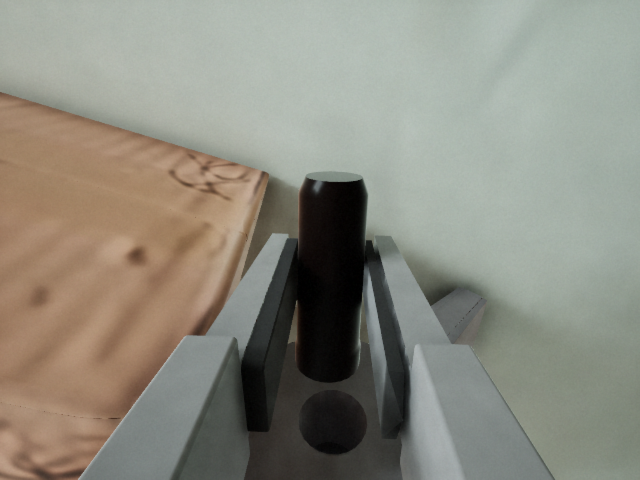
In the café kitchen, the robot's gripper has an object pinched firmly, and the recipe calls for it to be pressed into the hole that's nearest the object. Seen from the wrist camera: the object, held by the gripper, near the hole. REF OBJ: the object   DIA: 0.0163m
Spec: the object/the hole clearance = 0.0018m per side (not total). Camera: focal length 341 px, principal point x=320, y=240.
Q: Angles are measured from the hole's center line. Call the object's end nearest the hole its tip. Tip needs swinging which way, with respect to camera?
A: Away from the camera.
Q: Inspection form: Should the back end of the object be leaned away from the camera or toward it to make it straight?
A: The back end should be leaned 8° toward the camera.
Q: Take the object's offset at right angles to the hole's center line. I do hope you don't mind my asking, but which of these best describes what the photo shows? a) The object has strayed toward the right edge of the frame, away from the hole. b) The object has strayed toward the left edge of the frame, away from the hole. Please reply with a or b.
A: b
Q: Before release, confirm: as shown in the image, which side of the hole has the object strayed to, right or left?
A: Left
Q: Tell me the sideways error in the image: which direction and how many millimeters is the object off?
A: Left, 2.2 mm
